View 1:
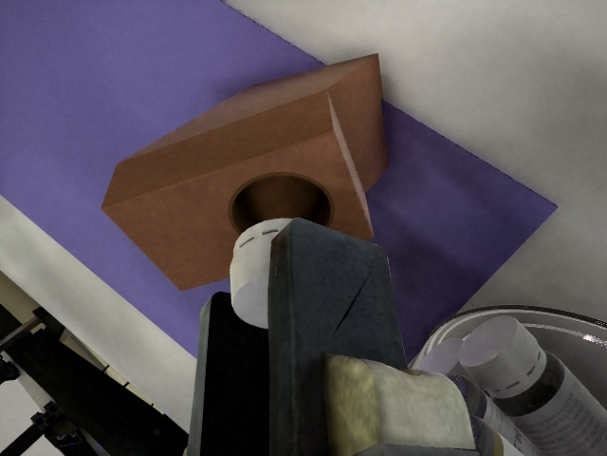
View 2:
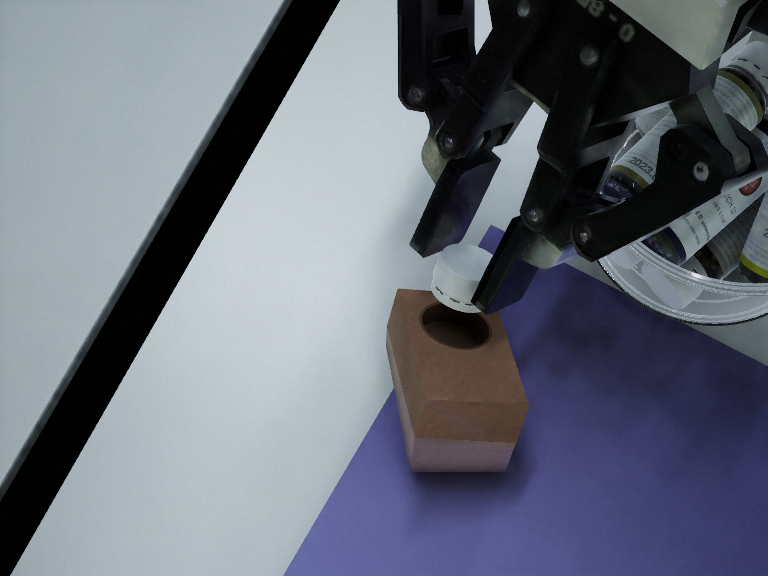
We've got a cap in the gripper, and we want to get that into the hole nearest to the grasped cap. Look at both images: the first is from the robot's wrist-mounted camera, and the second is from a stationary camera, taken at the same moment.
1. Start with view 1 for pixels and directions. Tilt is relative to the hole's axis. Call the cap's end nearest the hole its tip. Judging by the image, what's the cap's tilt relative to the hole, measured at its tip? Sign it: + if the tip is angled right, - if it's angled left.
-2°
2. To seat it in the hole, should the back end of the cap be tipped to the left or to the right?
left
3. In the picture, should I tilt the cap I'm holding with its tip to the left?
No
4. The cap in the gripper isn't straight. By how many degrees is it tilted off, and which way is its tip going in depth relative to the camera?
2°, tip toward the camera
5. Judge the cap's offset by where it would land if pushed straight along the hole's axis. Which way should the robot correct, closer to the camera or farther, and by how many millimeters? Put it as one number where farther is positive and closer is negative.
+2 mm
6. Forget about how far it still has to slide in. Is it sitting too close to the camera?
Yes
